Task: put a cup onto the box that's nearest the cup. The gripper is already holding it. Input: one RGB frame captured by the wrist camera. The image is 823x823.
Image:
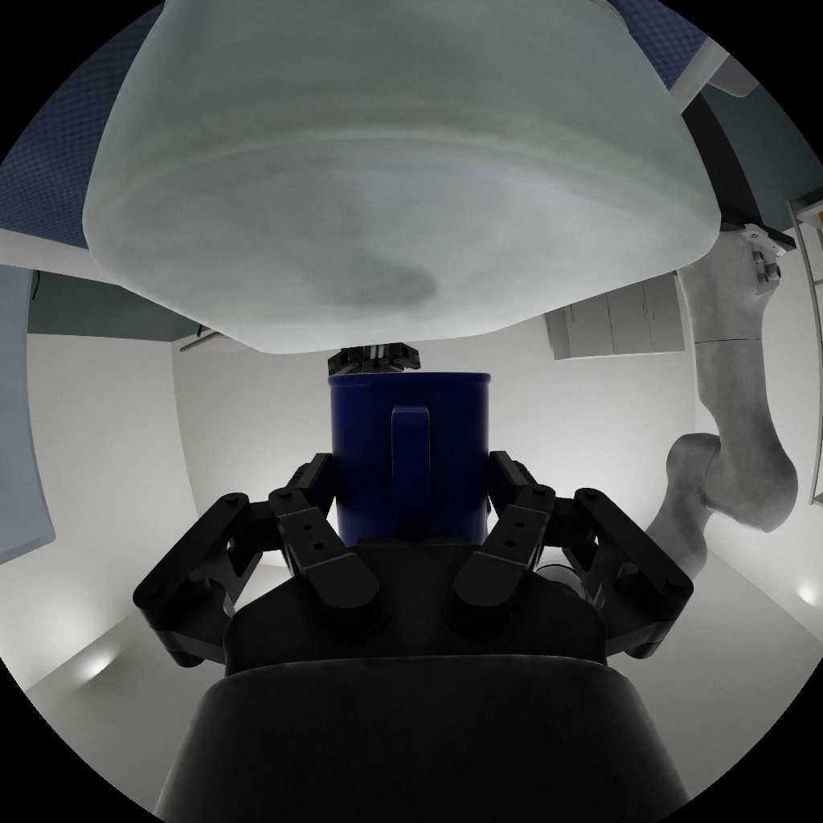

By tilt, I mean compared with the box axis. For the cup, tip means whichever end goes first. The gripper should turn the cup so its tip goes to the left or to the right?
So the tip goes to the left.
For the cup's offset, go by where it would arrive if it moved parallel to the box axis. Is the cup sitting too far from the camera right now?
No
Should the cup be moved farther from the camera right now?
Yes
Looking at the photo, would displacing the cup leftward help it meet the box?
No
